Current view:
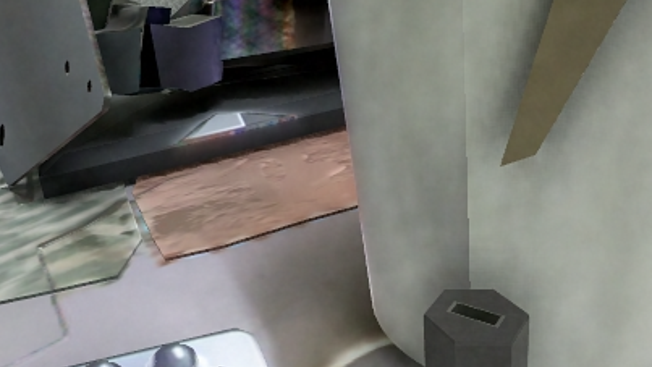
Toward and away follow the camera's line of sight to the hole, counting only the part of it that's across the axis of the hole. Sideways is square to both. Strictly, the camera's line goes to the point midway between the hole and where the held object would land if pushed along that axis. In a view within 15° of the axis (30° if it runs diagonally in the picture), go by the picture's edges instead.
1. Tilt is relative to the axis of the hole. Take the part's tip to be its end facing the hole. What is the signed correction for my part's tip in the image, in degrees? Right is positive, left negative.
21°
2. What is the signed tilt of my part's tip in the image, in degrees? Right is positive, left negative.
-21°
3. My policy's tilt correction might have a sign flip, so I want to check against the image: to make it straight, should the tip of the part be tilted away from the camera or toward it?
The tip should be tilted toward the camera.
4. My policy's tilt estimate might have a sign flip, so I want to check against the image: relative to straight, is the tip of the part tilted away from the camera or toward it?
The tip is tilted away from the camera.
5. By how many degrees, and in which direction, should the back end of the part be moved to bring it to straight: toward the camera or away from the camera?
9°, away from the camera
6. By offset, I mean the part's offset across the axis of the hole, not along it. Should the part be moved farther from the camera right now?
No
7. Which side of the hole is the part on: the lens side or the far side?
the far side
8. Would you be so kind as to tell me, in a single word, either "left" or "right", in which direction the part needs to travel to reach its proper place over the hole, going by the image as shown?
left
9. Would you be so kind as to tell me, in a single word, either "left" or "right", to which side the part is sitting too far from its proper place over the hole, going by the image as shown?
right
